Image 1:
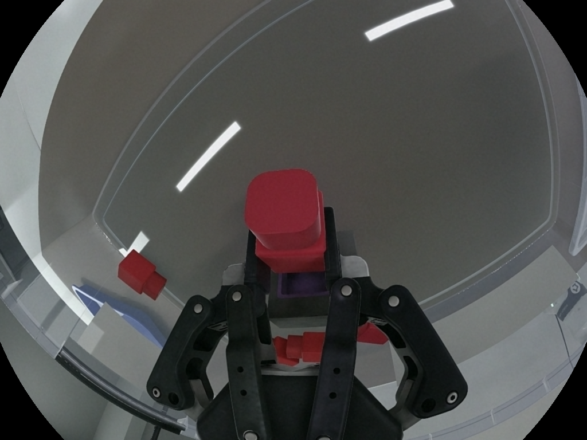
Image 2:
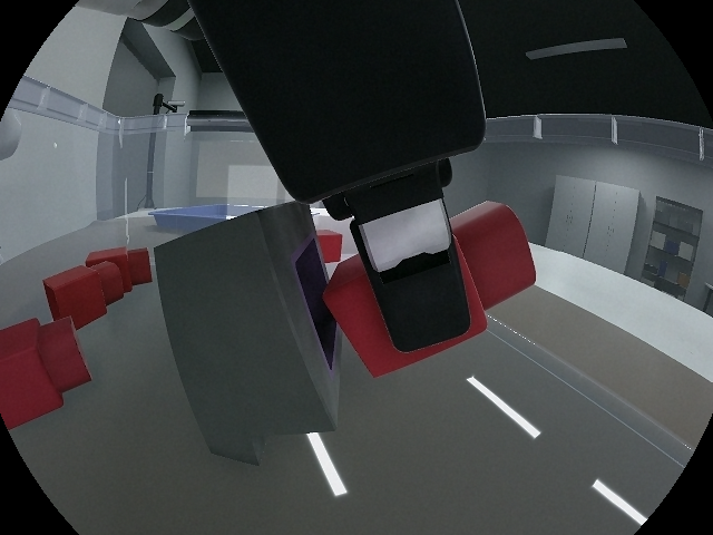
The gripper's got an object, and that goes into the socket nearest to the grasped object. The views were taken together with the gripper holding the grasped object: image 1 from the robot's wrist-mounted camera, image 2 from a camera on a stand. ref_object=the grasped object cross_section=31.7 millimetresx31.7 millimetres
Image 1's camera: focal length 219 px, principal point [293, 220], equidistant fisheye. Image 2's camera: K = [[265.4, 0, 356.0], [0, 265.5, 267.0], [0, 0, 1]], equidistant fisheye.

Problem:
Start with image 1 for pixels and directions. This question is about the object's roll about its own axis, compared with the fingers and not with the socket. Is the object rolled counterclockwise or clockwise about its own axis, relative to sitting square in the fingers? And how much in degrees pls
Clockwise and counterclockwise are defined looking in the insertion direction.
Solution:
2° clockwise

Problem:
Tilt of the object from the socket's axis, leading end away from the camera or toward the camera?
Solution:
Away

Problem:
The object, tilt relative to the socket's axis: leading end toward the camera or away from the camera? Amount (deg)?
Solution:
16° away

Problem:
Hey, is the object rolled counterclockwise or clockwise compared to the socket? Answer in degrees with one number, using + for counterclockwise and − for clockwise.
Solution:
-2

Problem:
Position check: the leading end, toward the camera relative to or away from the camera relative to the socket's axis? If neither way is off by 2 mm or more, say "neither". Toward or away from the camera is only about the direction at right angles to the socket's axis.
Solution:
Away

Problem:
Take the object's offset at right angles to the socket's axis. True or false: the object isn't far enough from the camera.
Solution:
False
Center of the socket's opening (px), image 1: [308, 267]
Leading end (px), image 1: [300, 247]
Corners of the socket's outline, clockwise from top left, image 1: [283, 248], [332, 242], [337, 289], [280, 294]
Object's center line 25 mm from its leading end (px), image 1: [293, 231]
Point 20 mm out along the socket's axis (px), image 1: [301, 250]
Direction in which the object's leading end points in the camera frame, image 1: [0.16, 0.43, 0.89]
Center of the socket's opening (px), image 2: [321, 298]
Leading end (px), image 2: [354, 316]
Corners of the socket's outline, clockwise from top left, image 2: [314, 237], [337, 318], [331, 372], [294, 263]
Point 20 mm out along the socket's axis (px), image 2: [383, 284]
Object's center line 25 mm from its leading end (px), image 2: [423, 285]
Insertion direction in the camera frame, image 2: [-0.97, 0.22, 0.06]
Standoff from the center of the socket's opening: 8 mm
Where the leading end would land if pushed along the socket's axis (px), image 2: [330, 321]
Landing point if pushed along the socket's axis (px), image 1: [302, 254]

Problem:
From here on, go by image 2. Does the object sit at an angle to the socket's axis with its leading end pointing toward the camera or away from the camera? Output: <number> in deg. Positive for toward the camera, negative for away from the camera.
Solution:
-11

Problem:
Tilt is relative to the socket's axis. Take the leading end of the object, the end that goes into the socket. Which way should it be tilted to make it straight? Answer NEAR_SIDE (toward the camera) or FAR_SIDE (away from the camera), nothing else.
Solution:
NEAR_SIDE

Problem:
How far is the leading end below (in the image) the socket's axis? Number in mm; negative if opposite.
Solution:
8
